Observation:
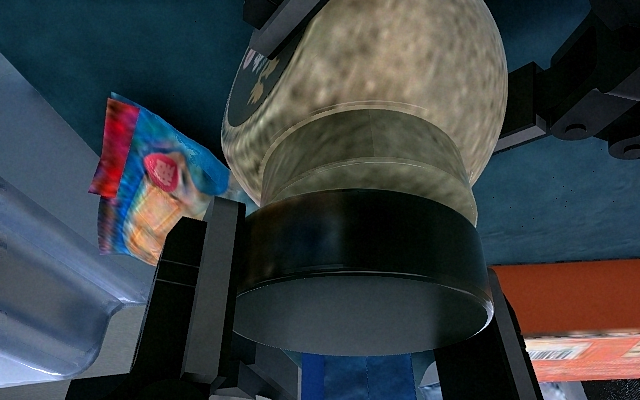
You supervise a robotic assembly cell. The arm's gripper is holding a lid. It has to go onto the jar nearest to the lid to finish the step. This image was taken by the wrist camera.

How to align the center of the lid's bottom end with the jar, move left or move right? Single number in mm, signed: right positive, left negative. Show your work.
Leading end at [352, 254], jar at [366, 236]
Gap along the axis ≈ 4.5 mm
Pushed straight on, it lands at [351, 239]
Its miss has a component of 15.3 px left
Scale that way ≈ 3.96 px/mm
Offset = 15.3 / 3.96 = 3.9 mm
So: 3.9
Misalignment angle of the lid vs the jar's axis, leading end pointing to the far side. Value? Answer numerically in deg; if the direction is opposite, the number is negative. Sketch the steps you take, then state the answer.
If it were straight, the lid would be seen about 58° from end-on
It's seen about 64° from end-on
Its tail end leans 64 - 58 = 6° to the far side, so its leading end points to the near side
So: -6
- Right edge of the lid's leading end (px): [478, 251]
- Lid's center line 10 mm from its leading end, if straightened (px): [354, 290]
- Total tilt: 7°
